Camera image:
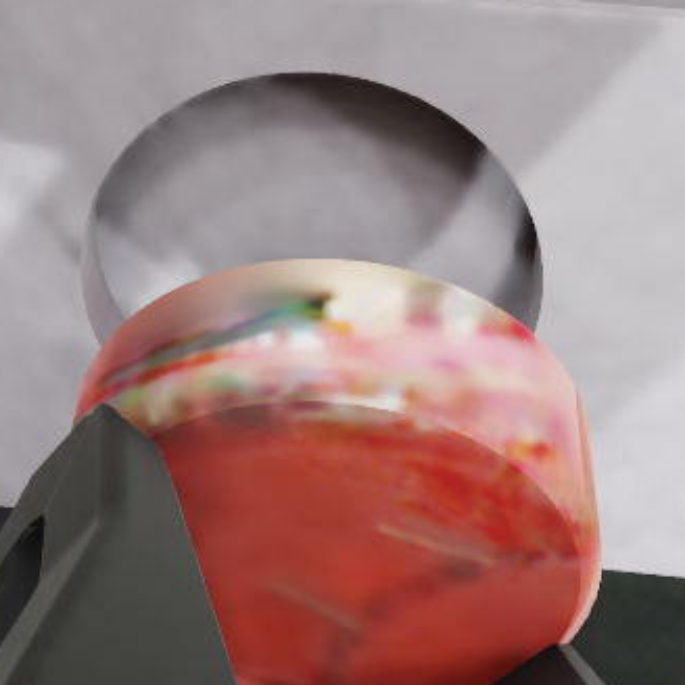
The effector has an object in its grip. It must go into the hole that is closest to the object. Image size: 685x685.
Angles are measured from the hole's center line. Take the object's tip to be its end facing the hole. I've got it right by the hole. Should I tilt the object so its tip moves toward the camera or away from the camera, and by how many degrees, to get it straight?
Tip away from the camera, 12°
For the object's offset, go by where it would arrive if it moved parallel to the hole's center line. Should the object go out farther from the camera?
No
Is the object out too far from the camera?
Yes
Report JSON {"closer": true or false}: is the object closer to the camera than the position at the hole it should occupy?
{"closer": false}
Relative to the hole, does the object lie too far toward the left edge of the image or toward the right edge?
It lies too far toward the right edge.
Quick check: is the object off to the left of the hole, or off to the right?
It's off to the right.
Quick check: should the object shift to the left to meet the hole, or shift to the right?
It should shift to the left.
